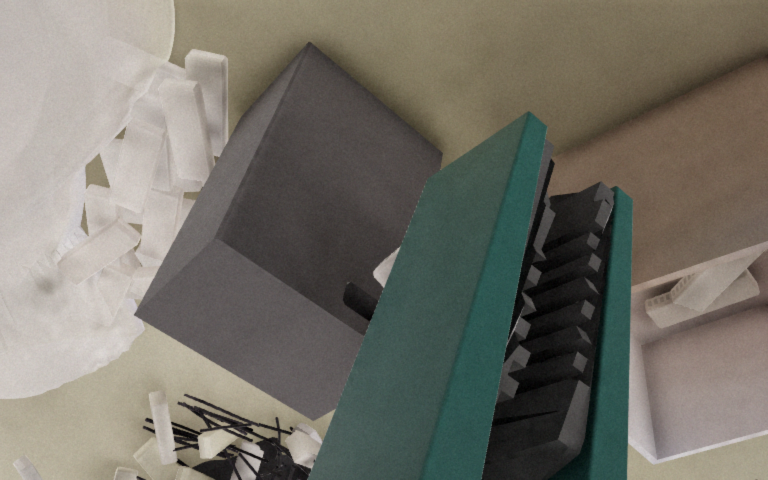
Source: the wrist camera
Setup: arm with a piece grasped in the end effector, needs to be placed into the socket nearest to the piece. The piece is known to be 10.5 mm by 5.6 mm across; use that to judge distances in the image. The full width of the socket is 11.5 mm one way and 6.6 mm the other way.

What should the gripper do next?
Swing the piece's tail end 3° toward the bottom of the picture and 5° to the near side, pivoting on its leading end. Twist it 20° counterclockwise, as seen from its tail end. Shift the piece 5.0 mm to the far side. Then guide it straight in.
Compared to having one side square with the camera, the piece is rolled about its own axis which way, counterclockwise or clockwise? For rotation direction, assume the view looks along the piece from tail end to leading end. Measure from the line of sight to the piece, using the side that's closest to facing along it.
counterclockwise
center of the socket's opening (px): (365, 305)
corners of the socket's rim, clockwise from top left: (347, 279), (387, 307), (383, 330), (341, 302)
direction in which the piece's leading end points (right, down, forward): [-0.65, 0.55, 0.52]
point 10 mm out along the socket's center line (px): (396, 284)
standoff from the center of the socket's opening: 12.6 mm
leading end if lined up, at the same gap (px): (404, 278)
